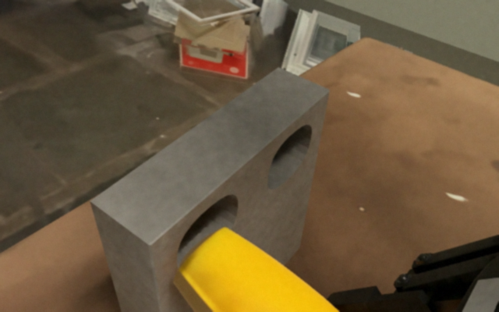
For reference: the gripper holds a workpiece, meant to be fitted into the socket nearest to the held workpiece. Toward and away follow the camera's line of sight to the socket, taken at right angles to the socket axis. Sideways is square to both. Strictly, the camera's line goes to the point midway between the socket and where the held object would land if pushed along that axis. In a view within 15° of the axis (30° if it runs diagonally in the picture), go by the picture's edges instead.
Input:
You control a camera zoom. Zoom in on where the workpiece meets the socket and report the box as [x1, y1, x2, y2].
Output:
[80, 112, 280, 312]
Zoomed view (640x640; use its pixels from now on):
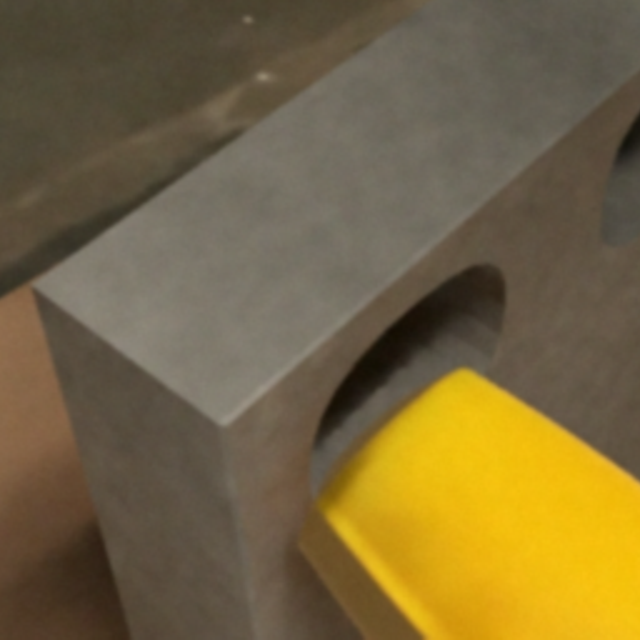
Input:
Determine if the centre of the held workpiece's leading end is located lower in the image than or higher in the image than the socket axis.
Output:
lower
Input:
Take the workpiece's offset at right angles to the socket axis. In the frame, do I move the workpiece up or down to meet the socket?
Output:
up
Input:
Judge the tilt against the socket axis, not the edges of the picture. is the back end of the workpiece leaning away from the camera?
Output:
yes
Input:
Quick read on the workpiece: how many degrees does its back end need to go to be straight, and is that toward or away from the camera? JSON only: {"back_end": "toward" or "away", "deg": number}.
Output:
{"back_end": "toward", "deg": 11}
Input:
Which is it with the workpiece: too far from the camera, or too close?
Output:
Too close to the camera, 8 mm.
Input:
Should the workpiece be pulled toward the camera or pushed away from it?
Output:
pushed
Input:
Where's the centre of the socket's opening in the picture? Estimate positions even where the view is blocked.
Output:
(413, 387)
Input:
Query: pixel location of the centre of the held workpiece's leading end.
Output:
(366, 439)
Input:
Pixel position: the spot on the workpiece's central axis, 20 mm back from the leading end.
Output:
(509, 571)
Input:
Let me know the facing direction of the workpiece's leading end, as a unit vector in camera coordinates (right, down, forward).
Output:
[-0.75, -0.61, 0.28]
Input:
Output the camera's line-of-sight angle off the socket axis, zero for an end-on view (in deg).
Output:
66°
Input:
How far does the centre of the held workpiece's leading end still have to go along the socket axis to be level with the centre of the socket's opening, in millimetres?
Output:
3 mm
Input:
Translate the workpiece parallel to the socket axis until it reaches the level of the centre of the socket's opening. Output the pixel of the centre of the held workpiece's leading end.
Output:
(347, 426)
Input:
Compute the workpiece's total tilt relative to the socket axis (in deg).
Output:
13°
